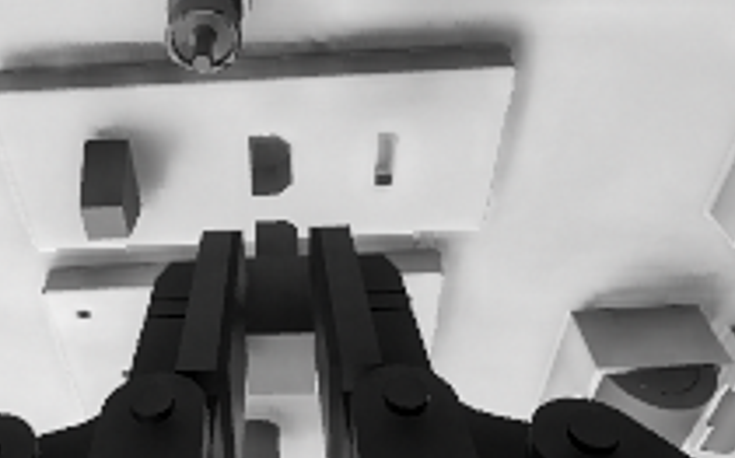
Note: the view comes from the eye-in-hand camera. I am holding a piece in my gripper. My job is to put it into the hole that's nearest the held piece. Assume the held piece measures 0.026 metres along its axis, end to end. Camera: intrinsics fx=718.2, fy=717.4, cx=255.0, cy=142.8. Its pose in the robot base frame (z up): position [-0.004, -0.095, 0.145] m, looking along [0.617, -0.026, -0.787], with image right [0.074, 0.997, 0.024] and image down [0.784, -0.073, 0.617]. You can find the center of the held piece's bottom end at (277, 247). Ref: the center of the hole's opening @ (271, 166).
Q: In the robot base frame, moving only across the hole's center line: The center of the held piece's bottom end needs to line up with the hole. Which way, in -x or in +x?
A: +x
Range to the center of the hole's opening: 17.0 cm
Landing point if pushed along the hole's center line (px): (271, 153)
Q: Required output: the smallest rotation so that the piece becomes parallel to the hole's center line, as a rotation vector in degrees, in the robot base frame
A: [-2, -6, 0]
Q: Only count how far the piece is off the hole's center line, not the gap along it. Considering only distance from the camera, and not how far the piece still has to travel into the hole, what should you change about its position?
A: Move it farther from the camera
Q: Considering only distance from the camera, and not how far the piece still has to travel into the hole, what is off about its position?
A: It is too close to the camera
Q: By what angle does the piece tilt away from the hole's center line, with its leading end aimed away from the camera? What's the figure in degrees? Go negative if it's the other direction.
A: -6
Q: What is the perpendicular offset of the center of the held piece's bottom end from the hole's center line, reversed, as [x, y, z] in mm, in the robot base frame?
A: [3.8, -0.1, 0.0]
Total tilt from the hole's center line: 6 degrees
